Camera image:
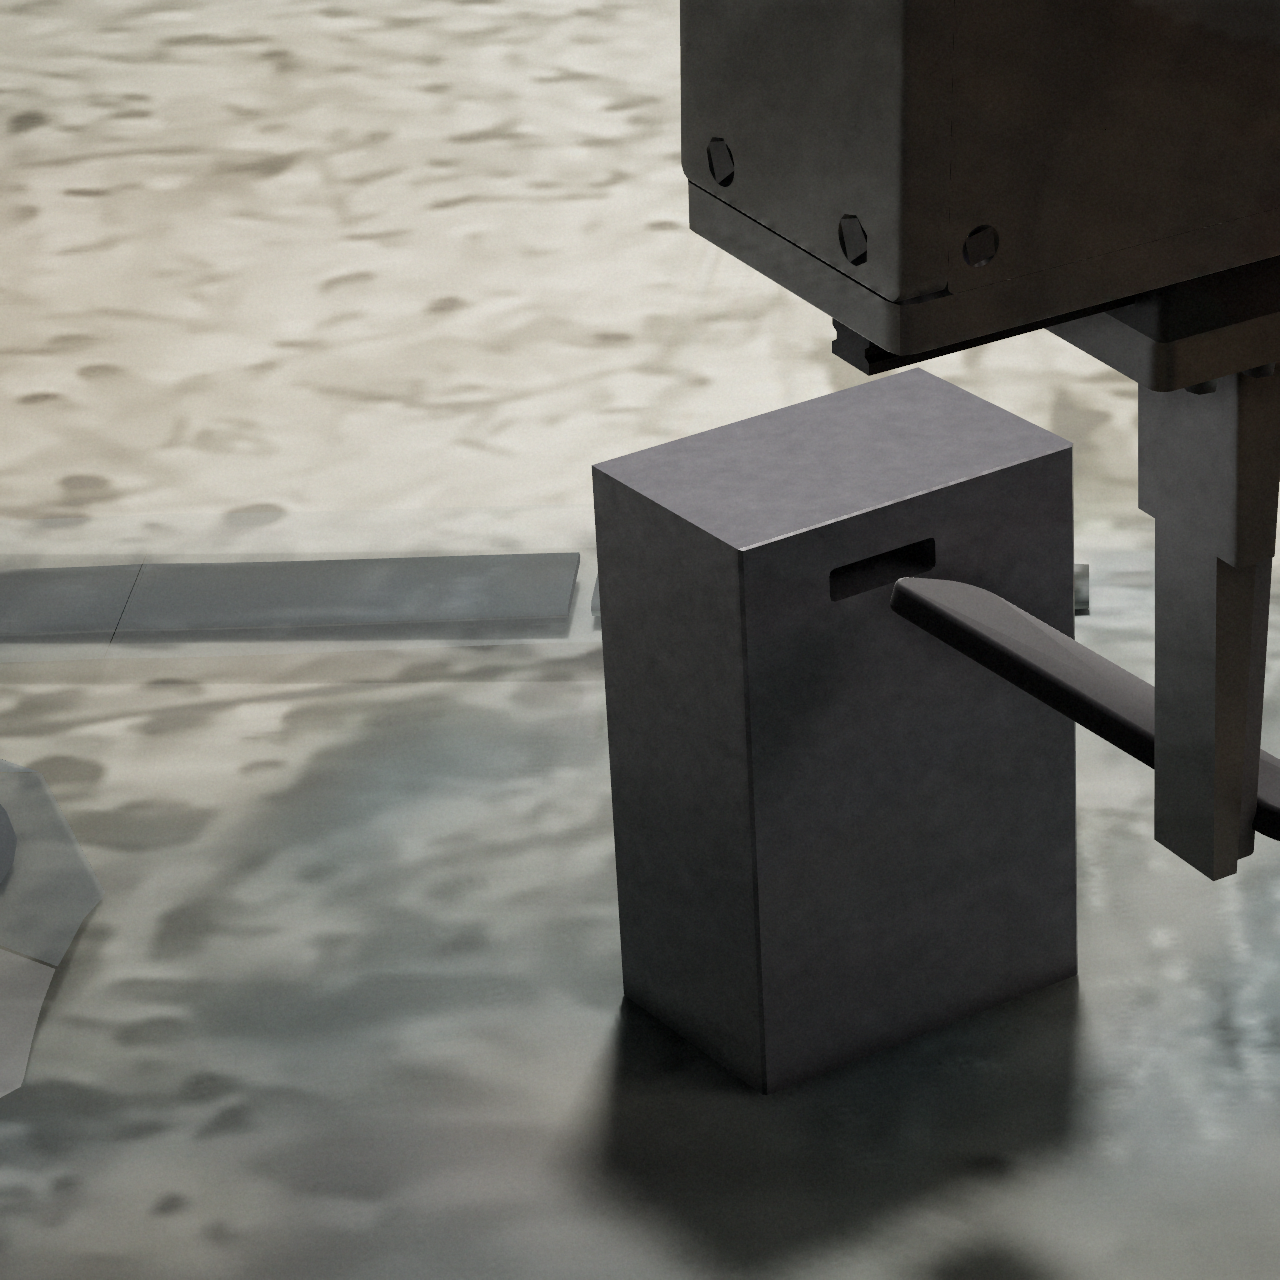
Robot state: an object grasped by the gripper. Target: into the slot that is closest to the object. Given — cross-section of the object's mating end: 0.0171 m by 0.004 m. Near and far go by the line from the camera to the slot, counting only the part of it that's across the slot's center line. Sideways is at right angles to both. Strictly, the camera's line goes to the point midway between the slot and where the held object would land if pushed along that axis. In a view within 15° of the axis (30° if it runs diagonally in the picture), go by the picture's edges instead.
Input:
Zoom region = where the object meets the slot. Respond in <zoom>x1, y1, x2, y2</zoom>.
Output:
<zoom>740, 360, 1190, 810</zoom>
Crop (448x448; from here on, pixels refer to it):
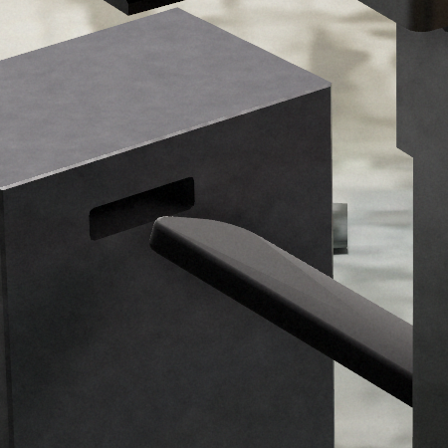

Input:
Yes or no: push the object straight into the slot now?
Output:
No. Turn the object 20° counterclockwise, as seen from its back end. Then slide it straight in.
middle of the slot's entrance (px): (142, 208)
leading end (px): (183, 229)
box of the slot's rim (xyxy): [88, 175, 194, 242]
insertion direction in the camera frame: [-0.54, -0.34, 0.77]
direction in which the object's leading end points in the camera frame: [-0.52, -0.35, 0.78]
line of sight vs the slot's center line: 42°
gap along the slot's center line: 9.7 mm
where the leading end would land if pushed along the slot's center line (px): (142, 206)
